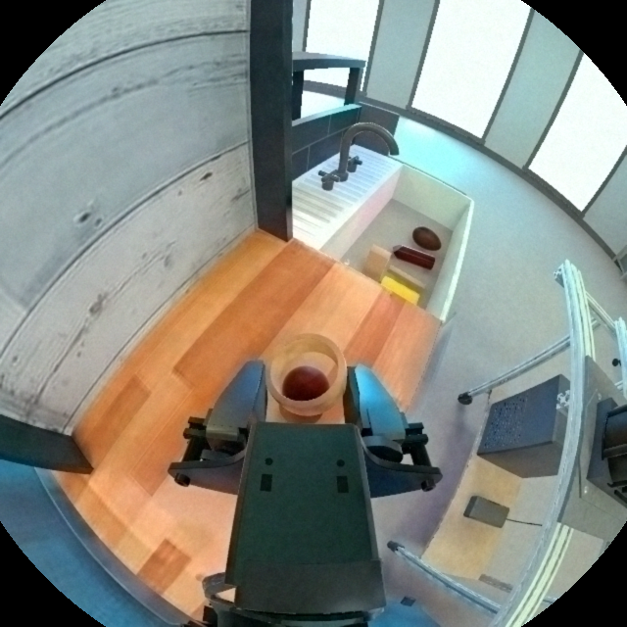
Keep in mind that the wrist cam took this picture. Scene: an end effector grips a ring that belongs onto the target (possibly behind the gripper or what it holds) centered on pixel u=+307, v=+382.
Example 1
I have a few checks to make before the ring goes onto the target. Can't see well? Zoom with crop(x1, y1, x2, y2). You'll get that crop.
crop(250, 340, 370, 460)
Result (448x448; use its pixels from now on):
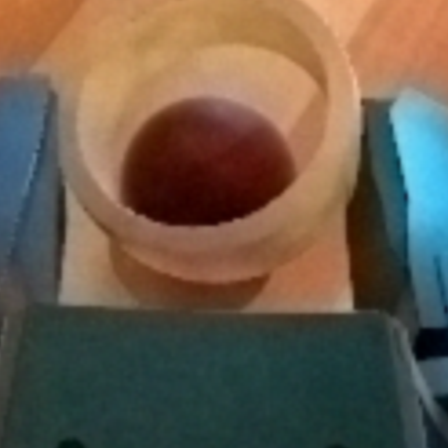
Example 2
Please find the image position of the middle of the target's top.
(215, 159)
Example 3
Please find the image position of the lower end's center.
(222, 147)
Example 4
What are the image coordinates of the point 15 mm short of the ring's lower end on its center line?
(200, 105)
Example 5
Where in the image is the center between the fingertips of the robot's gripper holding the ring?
(211, 132)
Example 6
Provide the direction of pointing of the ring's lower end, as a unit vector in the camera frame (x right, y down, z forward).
[0.18, 0.58, 0.79]
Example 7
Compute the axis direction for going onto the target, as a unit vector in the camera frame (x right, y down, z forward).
[-0.09, 0.50, 0.86]
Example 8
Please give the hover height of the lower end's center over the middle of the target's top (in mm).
9.8 mm
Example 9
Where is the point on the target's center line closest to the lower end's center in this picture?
(220, 142)
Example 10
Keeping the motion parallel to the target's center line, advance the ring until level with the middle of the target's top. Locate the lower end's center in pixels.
(217, 164)
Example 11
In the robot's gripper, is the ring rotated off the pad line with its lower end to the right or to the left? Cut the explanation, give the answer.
right
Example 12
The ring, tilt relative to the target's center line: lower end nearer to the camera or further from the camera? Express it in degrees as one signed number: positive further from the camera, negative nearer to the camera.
-2.2
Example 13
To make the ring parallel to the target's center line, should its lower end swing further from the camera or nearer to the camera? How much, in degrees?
further, 2.2°
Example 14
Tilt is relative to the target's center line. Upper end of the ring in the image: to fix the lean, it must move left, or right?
right
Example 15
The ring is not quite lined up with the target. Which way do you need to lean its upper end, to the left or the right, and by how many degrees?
To the right, 16.6°
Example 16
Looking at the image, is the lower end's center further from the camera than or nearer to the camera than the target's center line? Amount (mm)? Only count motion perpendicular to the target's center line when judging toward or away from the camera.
nearer, 0.6 mm
